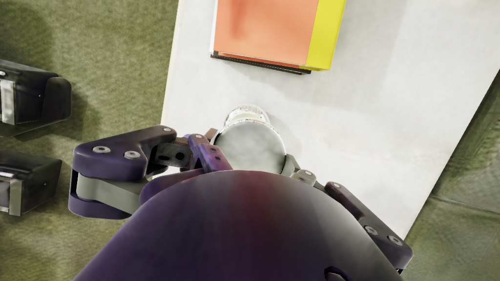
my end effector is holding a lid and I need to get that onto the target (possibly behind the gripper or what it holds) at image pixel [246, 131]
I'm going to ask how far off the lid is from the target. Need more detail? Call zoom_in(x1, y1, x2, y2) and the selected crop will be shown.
zoom_in(180, 80, 320, 220)
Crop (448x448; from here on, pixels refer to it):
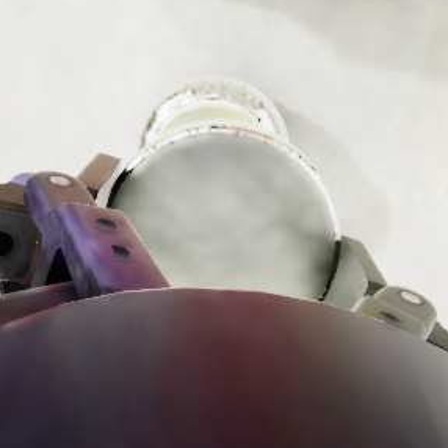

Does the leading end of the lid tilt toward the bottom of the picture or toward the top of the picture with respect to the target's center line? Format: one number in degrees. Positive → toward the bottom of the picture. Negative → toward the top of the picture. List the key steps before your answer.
Leading end at (219,232)
10 mm back along its center line: (219,243)
If it were straight, that would be at (219,244)
The difference has a component of 0.6 px toward the top of the picture
At about 3.57 px/mm, that's 0.6 / 3.57 = 0.2 mm
Its tail end leans asin(0.2 / 10) = 1° that way, so its leading end points toward the bottom of the picture
Answer: 1

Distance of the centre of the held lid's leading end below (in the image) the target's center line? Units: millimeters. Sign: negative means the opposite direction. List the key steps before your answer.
Leading end at (219,232), target at (212,165)
Gap along the axis ≈ 137.3 mm
Pushed straight on, it lands at (219,140)
Its miss has a component of 25.1 px toward the top of the picture
Scale that way ≈ 2.02 px/mm
Offset = 25.1 / 2.02 = 12.4 mm
Answer: -12.4
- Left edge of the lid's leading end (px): (106,232)
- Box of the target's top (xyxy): [149, 103, 274, 225]
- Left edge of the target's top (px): (148,165)
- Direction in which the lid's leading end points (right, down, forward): [0.00, -0.25, 0.97]
